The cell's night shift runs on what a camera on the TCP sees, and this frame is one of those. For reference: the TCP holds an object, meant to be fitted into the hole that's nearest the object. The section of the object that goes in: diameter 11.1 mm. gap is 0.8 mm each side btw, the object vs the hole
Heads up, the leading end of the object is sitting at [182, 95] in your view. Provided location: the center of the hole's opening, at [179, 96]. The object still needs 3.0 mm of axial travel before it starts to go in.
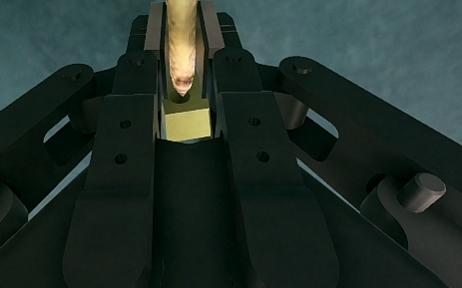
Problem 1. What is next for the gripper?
Swing the object's back end 13° away from the viewer, pivoting on its leading end. Move the object 1.7 mm to the left and 2.3 mm away from the viewer. Then slide it straight in.
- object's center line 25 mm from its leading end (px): [182, 65]
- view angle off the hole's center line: 49°
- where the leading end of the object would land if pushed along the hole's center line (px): [182, 99]
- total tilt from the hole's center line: 13°
